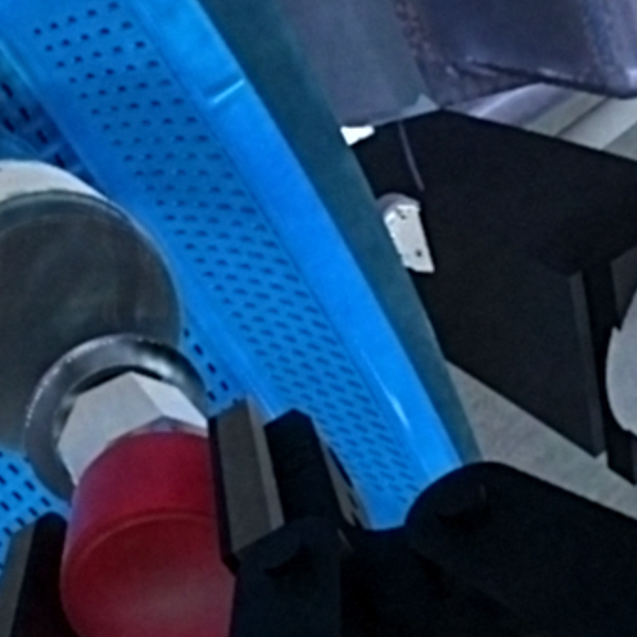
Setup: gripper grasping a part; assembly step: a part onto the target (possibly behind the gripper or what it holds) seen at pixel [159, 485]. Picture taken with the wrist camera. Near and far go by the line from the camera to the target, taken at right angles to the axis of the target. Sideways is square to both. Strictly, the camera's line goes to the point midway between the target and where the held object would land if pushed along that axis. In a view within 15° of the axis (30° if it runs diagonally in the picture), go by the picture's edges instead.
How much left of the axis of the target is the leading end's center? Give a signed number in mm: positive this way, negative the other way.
1.6

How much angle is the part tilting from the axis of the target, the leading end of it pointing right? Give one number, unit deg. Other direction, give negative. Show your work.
Leading end at (167, 516)
20 mm back along its center line: (168, 595)
If it were straight, that would be at (217, 590)
The difference has a component of 42.9 px left
At about 7.4 px/mm, that's 42.9 / 7.4 = 5.8 mm
Its rear end leans asin(5.8 / 20) = 17° that way, so its leading end points right
Answer: 17

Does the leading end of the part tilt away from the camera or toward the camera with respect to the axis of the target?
Away

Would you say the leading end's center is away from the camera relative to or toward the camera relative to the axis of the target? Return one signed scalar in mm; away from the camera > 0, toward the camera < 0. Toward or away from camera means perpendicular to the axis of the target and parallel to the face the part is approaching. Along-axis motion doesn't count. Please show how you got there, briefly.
Leading end at (167, 516), target at (159, 485)
Gap along the axis ≈ 5.2 mm
Pushed straight on, it lands at (156, 499)
Its miss has a component of 9.9 px away from the camera
Scale that way ≈ 5.18 px/mm
Offset = 9.9 / 5.18 = 1.9 mm
Answer: 1.9

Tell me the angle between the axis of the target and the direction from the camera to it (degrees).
35

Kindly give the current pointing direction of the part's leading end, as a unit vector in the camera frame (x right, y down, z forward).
[-0.04, -0.45, 0.89]

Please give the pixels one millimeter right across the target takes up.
6.4
